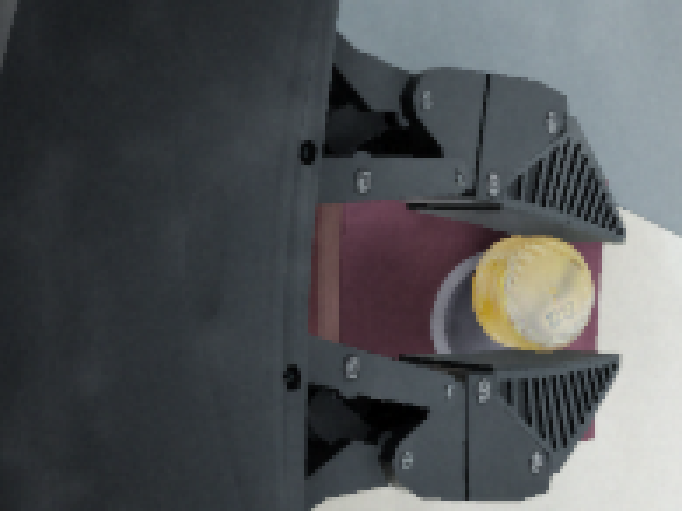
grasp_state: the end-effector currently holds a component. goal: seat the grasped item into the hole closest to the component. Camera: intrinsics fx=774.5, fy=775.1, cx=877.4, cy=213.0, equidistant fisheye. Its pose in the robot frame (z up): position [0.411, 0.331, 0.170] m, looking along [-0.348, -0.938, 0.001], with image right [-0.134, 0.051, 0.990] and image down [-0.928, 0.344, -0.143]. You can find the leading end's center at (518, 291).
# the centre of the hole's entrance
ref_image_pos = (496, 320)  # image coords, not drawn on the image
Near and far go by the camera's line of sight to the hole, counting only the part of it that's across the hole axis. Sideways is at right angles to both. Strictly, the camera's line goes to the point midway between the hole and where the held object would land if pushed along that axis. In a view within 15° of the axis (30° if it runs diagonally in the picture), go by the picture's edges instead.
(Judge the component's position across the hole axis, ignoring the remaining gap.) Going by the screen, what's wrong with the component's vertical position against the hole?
It's high
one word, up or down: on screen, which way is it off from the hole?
up
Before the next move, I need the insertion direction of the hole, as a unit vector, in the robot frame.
[0.00, -0.63, -0.77]
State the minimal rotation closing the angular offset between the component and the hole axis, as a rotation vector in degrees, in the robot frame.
[-7, -5, 4]
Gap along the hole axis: 7 mm
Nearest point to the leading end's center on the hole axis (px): (506, 325)
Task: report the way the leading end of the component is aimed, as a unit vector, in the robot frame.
[-0.11, -0.53, -0.84]
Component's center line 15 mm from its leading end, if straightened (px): (543, 302)
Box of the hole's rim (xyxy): [443, 262, 545, 376]
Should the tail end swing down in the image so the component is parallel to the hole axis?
Yes
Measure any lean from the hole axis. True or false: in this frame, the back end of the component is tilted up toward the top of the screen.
True
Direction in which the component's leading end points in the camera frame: [-0.85, 0.04, 0.53]
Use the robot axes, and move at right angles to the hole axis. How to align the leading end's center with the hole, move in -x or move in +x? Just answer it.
-x
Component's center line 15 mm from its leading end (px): (547, 294)
